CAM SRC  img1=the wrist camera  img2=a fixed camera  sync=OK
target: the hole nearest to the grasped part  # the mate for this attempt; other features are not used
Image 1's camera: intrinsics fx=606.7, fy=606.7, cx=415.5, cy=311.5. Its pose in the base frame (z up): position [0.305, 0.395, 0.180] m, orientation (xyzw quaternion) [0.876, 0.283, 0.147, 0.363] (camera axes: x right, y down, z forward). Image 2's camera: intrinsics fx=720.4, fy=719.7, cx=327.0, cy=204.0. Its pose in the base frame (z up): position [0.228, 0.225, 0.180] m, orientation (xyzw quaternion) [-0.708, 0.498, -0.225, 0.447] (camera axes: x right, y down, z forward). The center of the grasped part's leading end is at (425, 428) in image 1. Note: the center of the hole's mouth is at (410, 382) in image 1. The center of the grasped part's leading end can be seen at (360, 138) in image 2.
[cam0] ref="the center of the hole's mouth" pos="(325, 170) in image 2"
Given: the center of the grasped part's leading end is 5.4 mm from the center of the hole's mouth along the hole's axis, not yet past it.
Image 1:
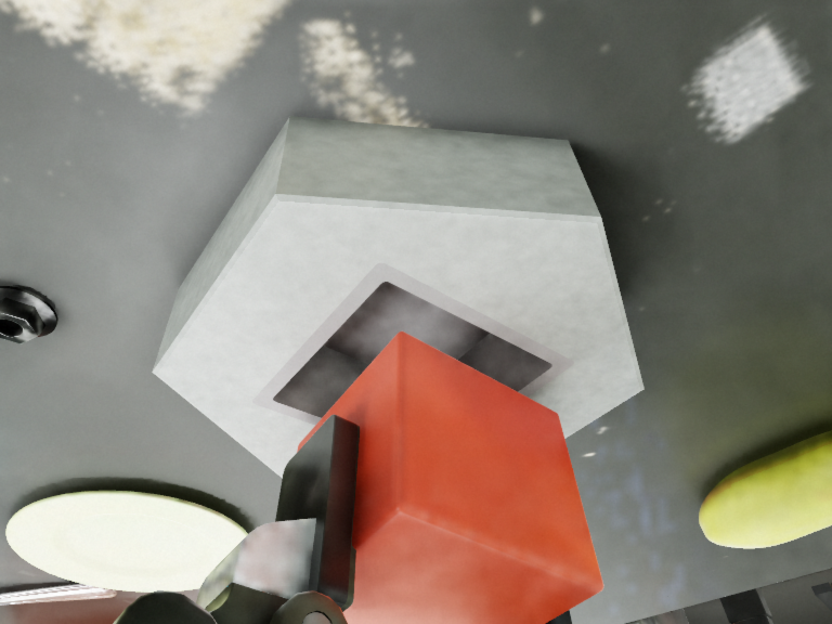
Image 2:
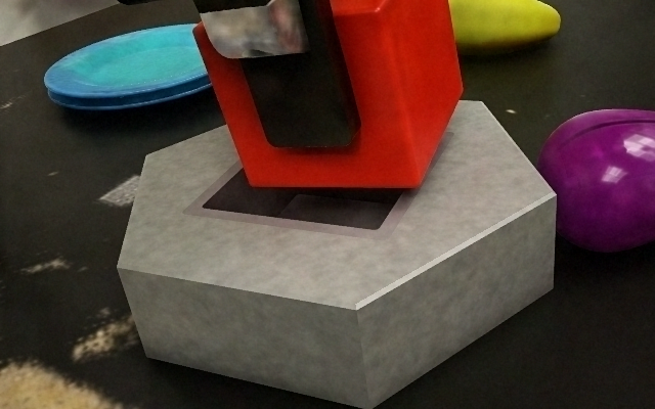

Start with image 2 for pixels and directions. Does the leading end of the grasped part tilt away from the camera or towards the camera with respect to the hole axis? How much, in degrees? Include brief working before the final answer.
If it were straight, the grasped part would be seen about 65° from end-on
It's seen about 61° from end-on
Its back end leans 65 - 61 = 4° towards the camera, so its leading end points away from the camera
Final answer: Away, 4°

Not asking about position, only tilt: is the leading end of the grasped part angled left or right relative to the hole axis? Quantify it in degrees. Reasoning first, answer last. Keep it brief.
Leading end at (360, 138)
10 mm back along its center line: (352, 105)
If it were straight, that would be at (356, 103)
The difference has a component of 5.0 px left
At about 3.84 px/mm, that's 5.0 / 3.84 = 1.3 mm
Its back end leans asin(1.3 / 10) = 7° that way, so its leading end points right
Final answer: Right, 7°

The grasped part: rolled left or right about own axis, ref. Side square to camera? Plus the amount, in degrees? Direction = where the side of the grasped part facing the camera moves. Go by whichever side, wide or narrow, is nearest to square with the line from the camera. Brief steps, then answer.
Across its leading end, its midline runs from (285, 140) to (444, 136)
Square to the camera, that would run from (278, 160) to (444, 115)
So it's rolled about 27° left
Final answer: Left, 27°

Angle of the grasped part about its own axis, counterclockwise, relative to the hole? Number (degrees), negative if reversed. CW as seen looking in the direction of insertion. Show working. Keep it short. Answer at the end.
Across its leading end, its midline runs from (285, 140) to (444, 136)
Matched to the hole, that would run from (286, 139) to (443, 137)
So it's rolled about 1° counterclockwise
Final answer: 1

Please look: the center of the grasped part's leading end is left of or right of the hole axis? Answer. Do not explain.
Right

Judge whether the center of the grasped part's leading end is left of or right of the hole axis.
Right

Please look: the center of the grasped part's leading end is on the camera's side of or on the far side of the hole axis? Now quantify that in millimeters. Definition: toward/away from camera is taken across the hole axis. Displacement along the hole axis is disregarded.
Far side, 5.5 mm

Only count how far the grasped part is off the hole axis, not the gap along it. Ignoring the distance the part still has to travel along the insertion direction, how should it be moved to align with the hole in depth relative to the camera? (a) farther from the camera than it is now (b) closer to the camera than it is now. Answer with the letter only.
b
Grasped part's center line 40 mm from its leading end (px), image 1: (431, 585)
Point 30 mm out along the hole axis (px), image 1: (417, 500)
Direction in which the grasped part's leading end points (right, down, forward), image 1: [-0.01, -0.62, 0.79]
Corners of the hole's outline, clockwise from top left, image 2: (200, 207), (286, 126), (439, 137), (377, 230)
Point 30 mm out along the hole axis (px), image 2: (309, 62)
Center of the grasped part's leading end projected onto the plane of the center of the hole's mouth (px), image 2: (362, 156)
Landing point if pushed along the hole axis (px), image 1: (424, 409)

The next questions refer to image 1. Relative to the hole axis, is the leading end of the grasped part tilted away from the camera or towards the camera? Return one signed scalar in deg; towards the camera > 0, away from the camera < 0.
-8

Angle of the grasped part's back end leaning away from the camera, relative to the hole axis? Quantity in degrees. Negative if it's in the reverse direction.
-8

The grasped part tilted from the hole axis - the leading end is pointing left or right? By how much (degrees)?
Right, 2°
